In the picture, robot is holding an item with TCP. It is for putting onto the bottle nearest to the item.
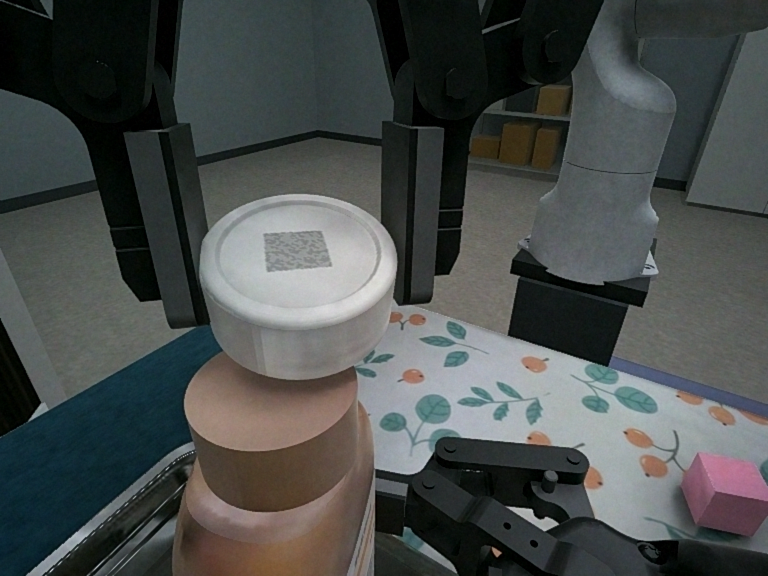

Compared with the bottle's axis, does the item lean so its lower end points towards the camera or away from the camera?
away
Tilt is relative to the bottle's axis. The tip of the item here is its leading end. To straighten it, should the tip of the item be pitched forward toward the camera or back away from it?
The tip should be pitched forward toward the camera.
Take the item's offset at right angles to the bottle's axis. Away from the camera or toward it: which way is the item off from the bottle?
away
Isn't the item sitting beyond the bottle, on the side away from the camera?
Yes
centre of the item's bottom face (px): (303, 305)
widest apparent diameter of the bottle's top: 176 px
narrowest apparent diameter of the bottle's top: 112 px
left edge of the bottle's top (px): (182, 396)
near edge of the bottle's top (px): (277, 450)
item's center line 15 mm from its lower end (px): (300, 258)
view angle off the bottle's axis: 49.6 degrees
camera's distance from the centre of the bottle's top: 10.2 cm
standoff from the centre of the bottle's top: 0.011 m
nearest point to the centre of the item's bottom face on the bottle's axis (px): (268, 341)
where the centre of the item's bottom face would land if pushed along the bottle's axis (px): (306, 343)
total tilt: 17.1 degrees
